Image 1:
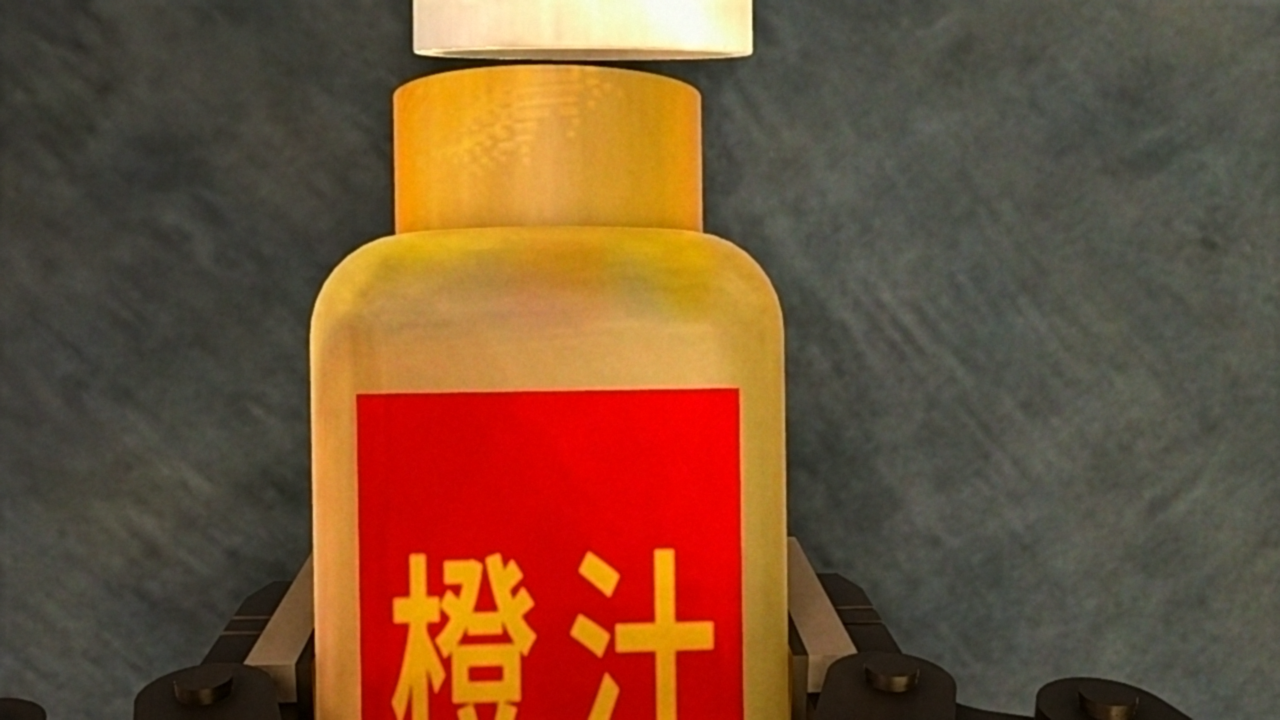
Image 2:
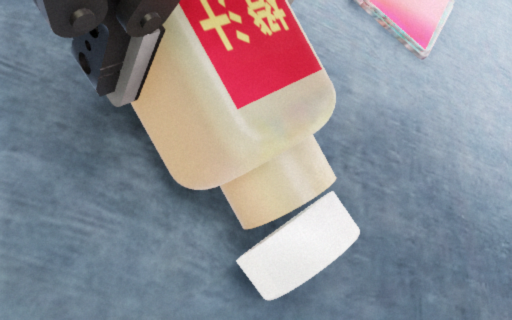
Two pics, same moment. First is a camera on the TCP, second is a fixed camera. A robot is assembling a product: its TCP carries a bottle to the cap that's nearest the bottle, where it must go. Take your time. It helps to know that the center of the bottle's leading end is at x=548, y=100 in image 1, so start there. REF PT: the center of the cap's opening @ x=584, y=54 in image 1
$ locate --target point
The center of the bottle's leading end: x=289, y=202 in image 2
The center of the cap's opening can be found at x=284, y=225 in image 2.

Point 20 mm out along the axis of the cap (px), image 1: x=585, y=224
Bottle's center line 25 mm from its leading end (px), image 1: x=551, y=317
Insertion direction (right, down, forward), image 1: [0.00, -0.98, -0.21]
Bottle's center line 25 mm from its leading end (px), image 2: x=252, y=136
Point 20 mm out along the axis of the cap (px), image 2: x=249, y=176
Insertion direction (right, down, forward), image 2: [0.58, 0.80, -0.13]
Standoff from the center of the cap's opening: 5.3 mm
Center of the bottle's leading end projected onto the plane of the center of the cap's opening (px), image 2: x=298, y=215
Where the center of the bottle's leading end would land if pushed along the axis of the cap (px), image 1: x=547, y=53

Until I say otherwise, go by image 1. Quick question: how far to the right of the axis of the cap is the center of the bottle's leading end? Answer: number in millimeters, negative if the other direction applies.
-4.2

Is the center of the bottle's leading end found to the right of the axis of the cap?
No

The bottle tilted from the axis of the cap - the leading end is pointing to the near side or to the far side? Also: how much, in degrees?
12° to the far side

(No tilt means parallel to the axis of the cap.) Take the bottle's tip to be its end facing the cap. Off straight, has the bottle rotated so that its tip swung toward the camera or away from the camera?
Away from the camera

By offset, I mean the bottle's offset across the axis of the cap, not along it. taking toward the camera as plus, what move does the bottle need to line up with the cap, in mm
-4.1 mm

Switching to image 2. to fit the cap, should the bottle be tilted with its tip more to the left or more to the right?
right

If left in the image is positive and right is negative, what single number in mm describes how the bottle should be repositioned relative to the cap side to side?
+5.8 mm

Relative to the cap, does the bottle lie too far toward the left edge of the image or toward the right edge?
It lies too far toward the right edge.
